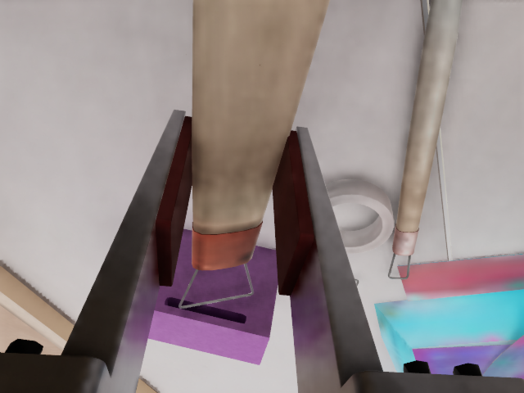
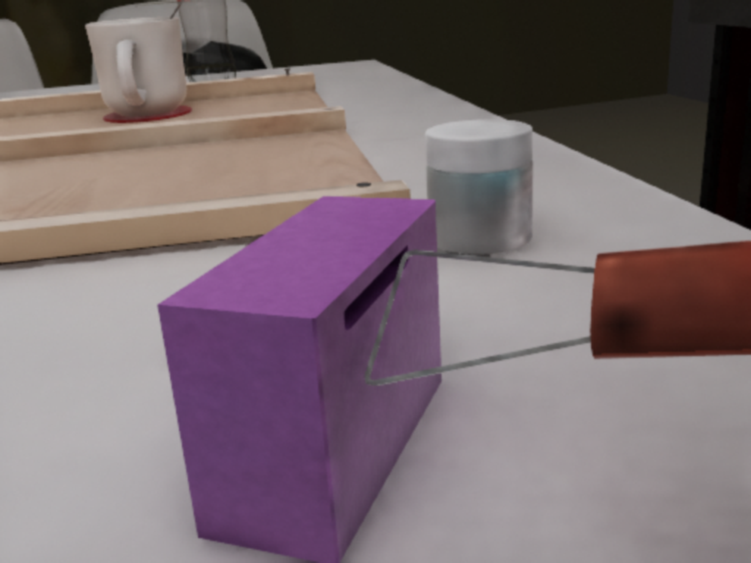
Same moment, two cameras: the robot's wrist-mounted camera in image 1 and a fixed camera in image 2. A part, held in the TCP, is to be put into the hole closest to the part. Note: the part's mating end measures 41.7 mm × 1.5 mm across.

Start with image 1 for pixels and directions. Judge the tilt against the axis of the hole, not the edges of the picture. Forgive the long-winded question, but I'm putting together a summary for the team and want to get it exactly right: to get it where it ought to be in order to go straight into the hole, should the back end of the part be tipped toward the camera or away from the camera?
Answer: Away
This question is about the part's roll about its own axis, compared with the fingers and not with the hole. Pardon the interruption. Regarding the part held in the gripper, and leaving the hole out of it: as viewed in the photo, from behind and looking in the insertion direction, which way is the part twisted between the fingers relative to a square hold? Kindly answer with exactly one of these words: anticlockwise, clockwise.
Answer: anticlockwise
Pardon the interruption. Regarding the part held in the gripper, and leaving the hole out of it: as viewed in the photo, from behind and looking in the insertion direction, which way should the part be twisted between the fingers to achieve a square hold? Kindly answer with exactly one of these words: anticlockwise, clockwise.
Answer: clockwise
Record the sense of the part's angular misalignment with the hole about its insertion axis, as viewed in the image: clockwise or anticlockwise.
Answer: anticlockwise
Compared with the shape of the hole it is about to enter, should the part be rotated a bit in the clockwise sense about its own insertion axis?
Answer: Yes
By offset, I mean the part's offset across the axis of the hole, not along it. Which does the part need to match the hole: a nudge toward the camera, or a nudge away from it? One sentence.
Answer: It needs a nudge toward the camera.
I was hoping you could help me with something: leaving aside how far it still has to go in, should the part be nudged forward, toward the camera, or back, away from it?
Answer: forward
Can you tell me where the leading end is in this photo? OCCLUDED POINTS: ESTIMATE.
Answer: (217, 301)
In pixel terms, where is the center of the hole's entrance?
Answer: (205, 310)
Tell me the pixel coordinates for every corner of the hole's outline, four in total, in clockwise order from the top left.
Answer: (167, 296), (247, 315), (245, 324), (163, 304)
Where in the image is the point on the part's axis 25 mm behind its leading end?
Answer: (220, 282)
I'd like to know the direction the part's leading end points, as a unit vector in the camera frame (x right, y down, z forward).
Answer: [-0.16, 0.61, 0.78]
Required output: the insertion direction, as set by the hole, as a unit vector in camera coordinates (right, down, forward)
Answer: [-0.15, 0.73, 0.67]
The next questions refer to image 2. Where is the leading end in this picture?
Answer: (384, 313)
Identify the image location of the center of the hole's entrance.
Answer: (379, 284)
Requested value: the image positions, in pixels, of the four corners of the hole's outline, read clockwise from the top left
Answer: (408, 244), (409, 263), (345, 334), (343, 311)
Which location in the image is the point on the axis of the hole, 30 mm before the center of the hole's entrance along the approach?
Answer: (505, 293)
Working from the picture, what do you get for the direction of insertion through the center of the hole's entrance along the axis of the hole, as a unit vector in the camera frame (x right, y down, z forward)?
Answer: [-0.94, -0.07, 0.34]
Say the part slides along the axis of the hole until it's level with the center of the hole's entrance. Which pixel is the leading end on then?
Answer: (374, 312)
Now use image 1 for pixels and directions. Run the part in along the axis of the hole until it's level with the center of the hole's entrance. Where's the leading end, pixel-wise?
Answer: (216, 303)
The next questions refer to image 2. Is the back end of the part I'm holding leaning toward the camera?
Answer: Yes.
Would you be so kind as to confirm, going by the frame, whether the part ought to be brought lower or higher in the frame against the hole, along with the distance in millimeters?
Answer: Higher, 6.7 mm
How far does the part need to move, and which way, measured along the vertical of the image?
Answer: 6.7 mm toward the top
